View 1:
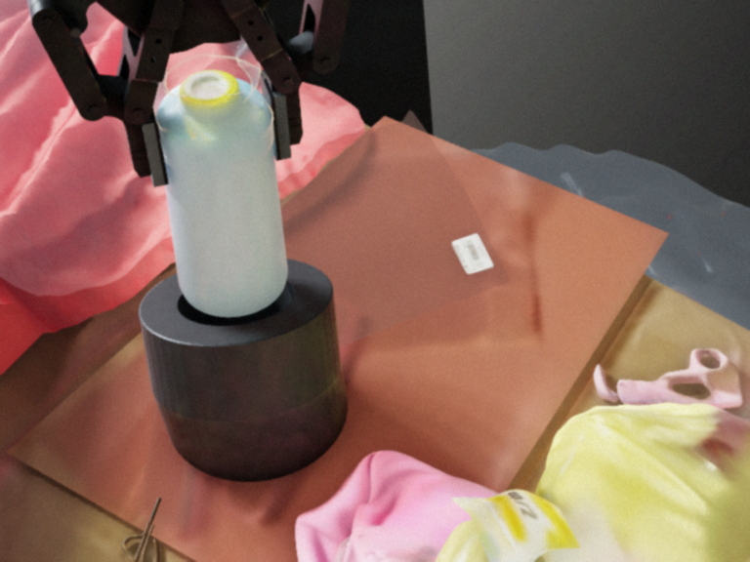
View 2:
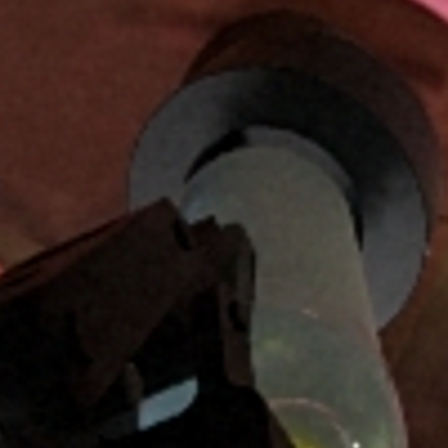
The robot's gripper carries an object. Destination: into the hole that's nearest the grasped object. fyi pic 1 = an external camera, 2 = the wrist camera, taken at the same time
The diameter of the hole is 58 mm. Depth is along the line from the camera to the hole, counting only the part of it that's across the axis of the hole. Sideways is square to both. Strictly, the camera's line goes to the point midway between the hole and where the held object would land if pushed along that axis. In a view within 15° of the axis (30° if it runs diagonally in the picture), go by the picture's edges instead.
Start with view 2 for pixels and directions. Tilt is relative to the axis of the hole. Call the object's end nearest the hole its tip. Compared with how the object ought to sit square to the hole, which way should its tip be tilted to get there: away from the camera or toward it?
Toward it
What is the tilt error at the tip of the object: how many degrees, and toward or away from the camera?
14° away from the camera
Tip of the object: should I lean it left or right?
Right.
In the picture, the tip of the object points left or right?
left
